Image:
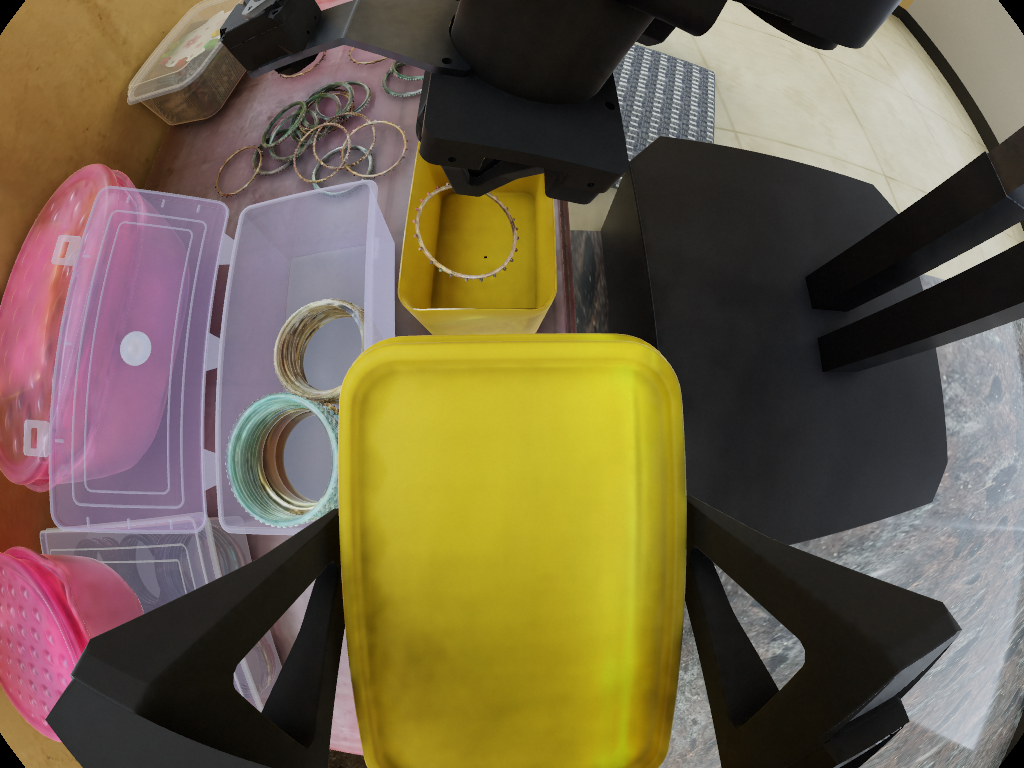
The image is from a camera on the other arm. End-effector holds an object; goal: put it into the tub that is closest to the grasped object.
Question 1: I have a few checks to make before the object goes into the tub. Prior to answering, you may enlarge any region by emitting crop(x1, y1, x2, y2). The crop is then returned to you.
crop(280, 30, 720, 470)
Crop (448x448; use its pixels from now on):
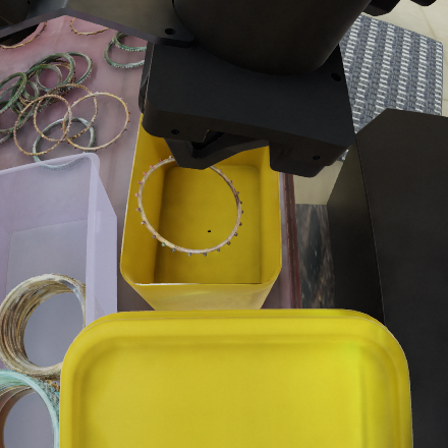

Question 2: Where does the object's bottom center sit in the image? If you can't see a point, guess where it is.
(190, 204)

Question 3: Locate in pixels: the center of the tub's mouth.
(203, 180)

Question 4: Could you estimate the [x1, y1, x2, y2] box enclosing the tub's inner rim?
[120, 102, 279, 285]

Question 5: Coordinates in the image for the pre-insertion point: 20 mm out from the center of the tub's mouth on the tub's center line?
(201, 159)

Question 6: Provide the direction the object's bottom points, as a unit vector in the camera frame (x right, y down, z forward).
[-0.41, 0.11, 0.90]

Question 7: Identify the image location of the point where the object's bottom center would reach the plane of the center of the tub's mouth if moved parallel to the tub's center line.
(192, 214)

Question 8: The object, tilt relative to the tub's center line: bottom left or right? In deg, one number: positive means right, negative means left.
-23

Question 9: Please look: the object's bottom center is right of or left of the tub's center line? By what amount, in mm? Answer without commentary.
8.6 mm left

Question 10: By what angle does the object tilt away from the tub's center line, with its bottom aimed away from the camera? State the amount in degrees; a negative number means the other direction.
7

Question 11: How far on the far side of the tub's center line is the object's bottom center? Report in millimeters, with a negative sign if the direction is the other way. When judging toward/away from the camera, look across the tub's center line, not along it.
-21.2

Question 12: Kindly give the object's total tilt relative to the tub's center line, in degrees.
24
